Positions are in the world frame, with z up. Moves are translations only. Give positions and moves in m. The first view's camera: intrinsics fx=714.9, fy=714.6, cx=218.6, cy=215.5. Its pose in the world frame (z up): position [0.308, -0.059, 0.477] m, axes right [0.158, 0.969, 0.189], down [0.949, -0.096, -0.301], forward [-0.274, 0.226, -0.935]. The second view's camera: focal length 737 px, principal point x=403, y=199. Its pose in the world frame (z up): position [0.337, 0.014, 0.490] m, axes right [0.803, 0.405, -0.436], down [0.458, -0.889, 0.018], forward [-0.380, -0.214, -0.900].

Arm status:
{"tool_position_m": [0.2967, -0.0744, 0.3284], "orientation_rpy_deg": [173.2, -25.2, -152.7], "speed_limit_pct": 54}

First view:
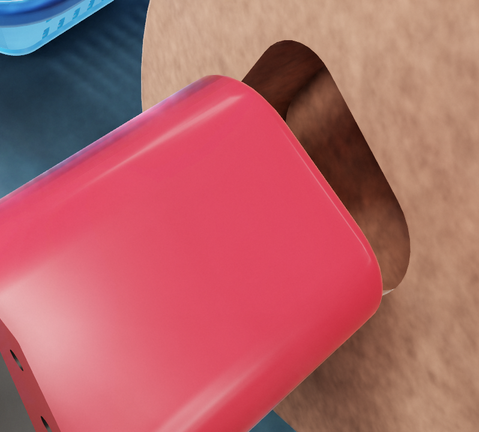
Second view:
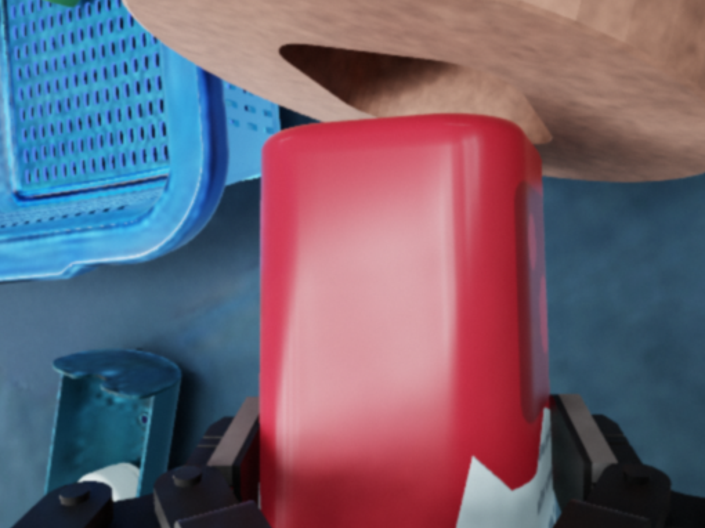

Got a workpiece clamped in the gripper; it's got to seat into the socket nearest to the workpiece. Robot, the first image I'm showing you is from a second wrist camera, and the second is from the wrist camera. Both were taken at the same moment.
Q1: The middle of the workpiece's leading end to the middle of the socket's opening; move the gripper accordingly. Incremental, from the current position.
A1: [-0.0046, 0.0097, -0.0063]
